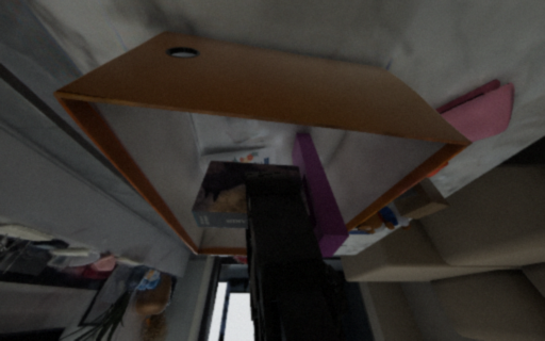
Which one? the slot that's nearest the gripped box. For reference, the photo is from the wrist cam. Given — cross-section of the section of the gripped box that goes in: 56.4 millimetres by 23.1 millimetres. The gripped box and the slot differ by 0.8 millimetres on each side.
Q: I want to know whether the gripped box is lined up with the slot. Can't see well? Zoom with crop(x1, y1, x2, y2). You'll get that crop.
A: crop(170, 100, 350, 280)
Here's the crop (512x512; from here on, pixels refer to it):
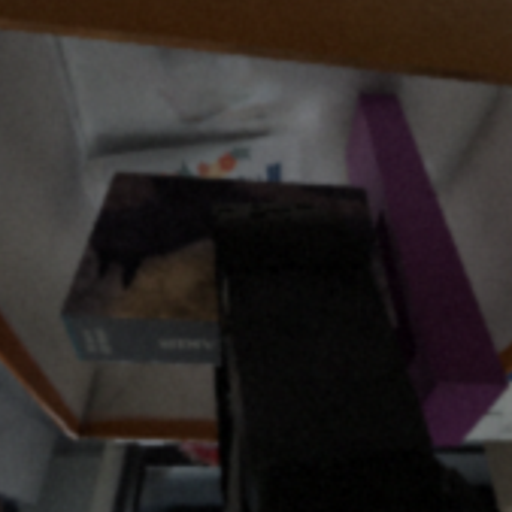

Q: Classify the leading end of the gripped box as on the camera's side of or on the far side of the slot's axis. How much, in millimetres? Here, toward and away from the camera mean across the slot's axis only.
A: Unclear from this view: probably between 11 mm to the camera's side and 3 mm to the far side. I'd look again from closer, or from another side.

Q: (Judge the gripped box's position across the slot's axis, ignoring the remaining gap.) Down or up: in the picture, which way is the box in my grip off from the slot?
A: up

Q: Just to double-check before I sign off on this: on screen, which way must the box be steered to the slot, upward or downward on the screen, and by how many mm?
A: Downward, 7 mm

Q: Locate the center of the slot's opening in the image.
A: [387, 292]

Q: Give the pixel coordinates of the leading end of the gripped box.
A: [371, 269]

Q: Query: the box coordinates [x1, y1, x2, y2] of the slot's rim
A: [367, 206, 417, 395]

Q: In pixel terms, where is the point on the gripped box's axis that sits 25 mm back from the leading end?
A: [295, 266]

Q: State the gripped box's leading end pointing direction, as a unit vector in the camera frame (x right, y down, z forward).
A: [0.99, 0.06, 0.10]

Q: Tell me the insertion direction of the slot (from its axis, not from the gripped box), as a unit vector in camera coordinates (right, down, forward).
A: [0.99, 0.07, 0.08]

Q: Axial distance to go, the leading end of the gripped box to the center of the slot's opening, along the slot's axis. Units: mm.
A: 6 mm

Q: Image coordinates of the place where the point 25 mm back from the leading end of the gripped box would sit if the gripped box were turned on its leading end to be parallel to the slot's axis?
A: [295, 264]

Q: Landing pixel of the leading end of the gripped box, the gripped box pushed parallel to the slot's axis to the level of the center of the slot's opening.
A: [391, 270]
